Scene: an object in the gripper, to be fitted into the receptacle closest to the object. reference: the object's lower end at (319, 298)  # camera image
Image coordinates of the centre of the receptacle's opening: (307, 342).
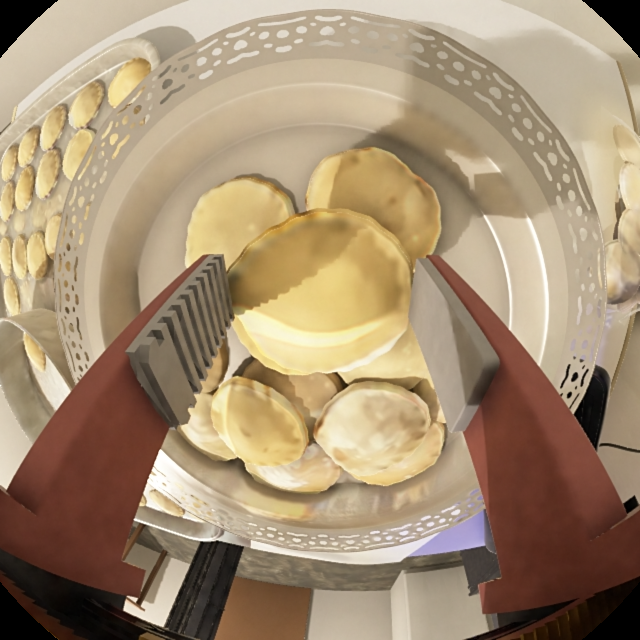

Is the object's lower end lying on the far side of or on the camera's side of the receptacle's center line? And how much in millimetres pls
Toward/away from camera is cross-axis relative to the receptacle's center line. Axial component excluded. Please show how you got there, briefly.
Leading end at (319, 298), receptacle at (307, 342)
Gap along the axis ≈ 20.3 mm
Pushed straight in, it lands at (324, 285)
Its miss has a component of 59.9 px towards the camera
Scale that way ≈ 2.61 px/mm
Offset = 59.9 / 2.61 = 23.0 mm
So: 23.0 mm to the camera's side
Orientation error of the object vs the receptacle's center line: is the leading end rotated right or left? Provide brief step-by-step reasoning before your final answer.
Leading end at (319, 298)
10 mm back along its center line: (317, 310)
If it were straight, that would be at (315, 306)
The difference has a component of 3.5 px right
At about 3.95 px/mm, that's 3.5 / 3.95 = 0.9 mm
Its back end leans asin(0.9 / 10) = 5° that way, so its leading end points left
So: Left
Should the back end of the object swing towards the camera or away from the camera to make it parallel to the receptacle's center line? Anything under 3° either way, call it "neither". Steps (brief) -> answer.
Leading end at (319, 298)
10 mm back along its center line: (317, 310)
If it were straight, that would be at (315, 306)
The difference has a component of 2.7 px away from the camera
At about 3.8 px/mm, that's 2.7 / 3.8 = 0.7 mm
Its back end leans asin(0.7 / 10) = 4° that way, so its leading end points towards the camera
So: Towards
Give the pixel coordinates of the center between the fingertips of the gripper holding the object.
(319, 285)
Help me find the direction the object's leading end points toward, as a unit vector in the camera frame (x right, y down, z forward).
[0.03, -0.39, 0.92]
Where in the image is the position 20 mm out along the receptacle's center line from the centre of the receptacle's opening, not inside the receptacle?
(299, 366)
